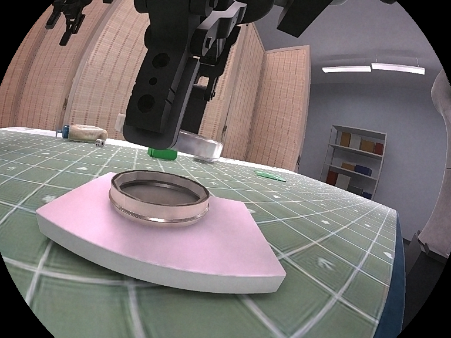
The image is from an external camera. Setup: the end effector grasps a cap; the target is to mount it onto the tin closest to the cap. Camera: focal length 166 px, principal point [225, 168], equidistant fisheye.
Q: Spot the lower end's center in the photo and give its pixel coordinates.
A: [167, 141]
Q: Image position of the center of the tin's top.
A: [160, 183]
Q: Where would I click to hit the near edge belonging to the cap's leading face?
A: [165, 148]
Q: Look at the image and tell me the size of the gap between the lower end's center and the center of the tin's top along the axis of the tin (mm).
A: 27.1
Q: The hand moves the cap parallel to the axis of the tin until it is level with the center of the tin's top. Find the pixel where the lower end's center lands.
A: [160, 183]
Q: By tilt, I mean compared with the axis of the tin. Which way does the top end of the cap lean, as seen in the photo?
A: Right
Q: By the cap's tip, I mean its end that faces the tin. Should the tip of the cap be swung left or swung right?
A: It should be swung right.
